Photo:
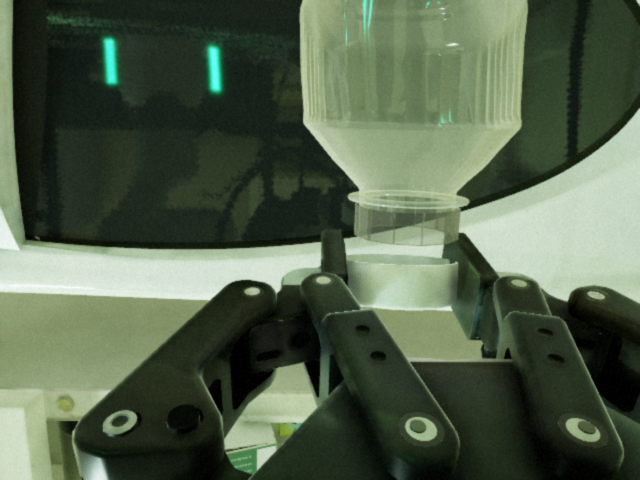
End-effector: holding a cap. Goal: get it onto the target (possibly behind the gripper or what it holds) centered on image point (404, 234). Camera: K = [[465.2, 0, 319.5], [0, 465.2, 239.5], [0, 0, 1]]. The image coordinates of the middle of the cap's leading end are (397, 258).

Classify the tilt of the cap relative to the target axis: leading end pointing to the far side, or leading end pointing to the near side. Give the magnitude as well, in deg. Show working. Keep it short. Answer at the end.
Leading end at (397, 258)
10 mm back along its center line: (395, 288)
If it were straight, that would be at (395, 286)
The difference has a component of 1.4 px to the near side
At about 0.89 px/mm, that's 1.4 / 0.89 = 1.6 mm
Its tail end leans asin(1.6 / 10) = 9° that way, so its leading end points to the far side
Final answer: 9° to the far side

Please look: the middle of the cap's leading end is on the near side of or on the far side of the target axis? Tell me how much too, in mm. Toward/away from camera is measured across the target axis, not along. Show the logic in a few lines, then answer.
Leading end at (397, 258), target at (404, 234)
Gap along the axis ≈ 8.6 mm
Pushed straight on, it lands at (398, 234)
Its miss has a component of 0.3 px to the near side
Scale that way ≈ 0.58 px/mm
Offset = 0.3 / 0.58 = 0.5 mm
Final answer: 0.5 mm to the near side

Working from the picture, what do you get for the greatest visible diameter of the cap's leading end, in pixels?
120

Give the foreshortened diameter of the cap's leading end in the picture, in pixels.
11

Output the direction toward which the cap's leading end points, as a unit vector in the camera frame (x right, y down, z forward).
[0.03, -1.00, -0.05]
